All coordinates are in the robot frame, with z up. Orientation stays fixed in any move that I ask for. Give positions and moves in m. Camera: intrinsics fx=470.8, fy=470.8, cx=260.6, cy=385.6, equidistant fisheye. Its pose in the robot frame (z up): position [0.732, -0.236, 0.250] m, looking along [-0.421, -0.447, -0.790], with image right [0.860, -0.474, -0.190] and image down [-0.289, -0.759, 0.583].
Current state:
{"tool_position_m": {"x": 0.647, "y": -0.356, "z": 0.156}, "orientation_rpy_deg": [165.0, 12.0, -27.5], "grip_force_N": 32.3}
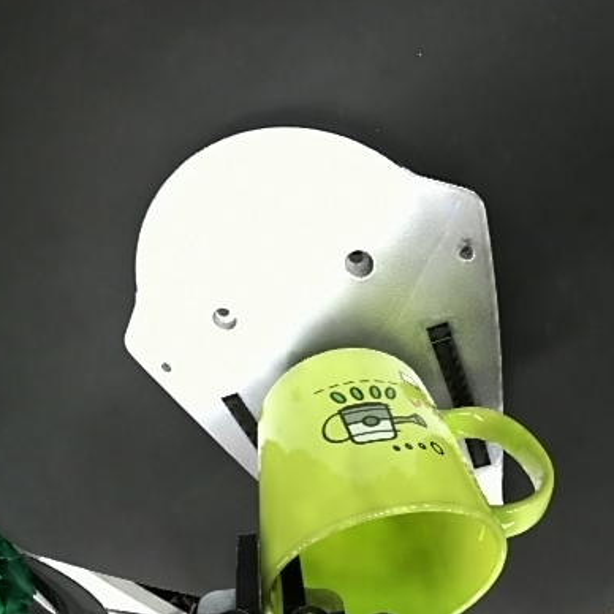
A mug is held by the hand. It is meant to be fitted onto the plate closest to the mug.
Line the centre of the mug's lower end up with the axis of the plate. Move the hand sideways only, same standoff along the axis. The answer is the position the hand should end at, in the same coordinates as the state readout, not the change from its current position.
{"x": 0.647, "y": -0.358, "z": 0.156}

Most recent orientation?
[165.0, 12.0, -27.5]

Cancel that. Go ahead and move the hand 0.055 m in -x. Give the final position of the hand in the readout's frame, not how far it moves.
{"x": 0.592, "y": -0.356, "z": 0.156}
